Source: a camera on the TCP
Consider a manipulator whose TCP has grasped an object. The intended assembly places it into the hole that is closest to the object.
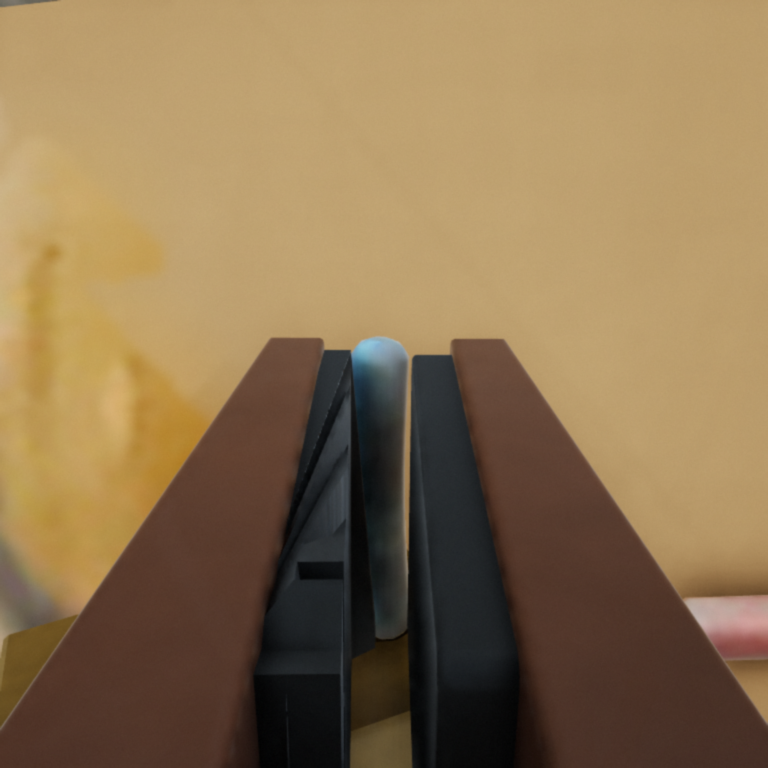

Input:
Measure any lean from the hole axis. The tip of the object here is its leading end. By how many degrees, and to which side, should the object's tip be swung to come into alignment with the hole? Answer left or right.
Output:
6 degrees, right
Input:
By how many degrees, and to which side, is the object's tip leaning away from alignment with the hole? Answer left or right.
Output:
6 degrees, left
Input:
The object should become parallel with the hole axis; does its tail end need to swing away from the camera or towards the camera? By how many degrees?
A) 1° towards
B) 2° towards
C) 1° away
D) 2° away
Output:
D
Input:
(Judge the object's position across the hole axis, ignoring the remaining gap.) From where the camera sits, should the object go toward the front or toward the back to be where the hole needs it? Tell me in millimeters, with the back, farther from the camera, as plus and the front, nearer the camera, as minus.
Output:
+2.9 mm
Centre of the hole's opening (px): [387, 621]
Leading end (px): [386, 629]
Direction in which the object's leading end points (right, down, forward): [0.02, 0.90, 0.44]
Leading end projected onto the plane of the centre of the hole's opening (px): [388, 641]
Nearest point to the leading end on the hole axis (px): [385, 610]
